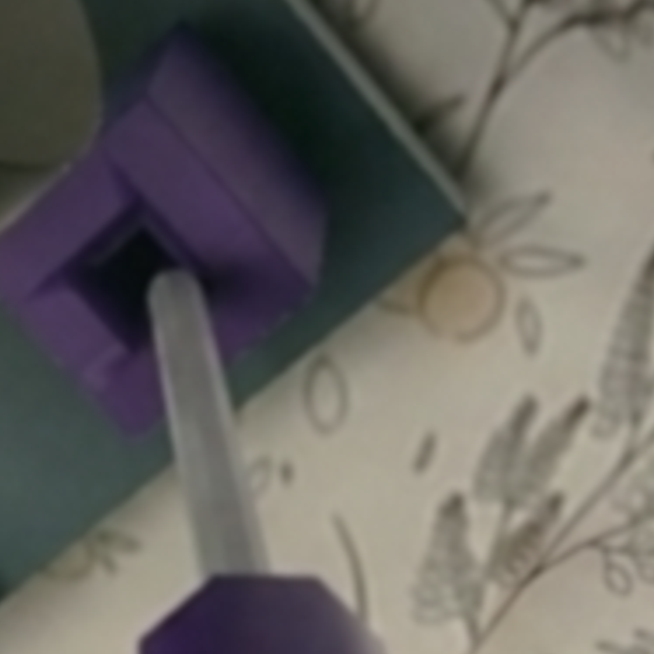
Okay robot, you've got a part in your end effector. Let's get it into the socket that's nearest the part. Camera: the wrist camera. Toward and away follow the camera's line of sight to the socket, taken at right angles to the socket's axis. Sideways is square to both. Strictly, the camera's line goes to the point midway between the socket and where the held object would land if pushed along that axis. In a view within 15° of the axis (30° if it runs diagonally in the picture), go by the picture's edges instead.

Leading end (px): (173,288)
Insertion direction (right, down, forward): [0.09, -0.55, 0.83]
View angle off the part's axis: 17.6°
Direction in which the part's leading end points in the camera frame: [-0.09, -0.53, 0.84]
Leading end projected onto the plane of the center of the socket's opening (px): (175,282)

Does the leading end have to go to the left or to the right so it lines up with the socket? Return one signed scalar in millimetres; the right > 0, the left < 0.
-3.7

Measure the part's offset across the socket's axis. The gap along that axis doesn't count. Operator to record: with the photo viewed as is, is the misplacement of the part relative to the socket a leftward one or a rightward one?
Rightward

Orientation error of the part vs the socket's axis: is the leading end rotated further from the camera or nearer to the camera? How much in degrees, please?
4.8° further

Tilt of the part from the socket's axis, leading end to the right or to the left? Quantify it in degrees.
8.9° left
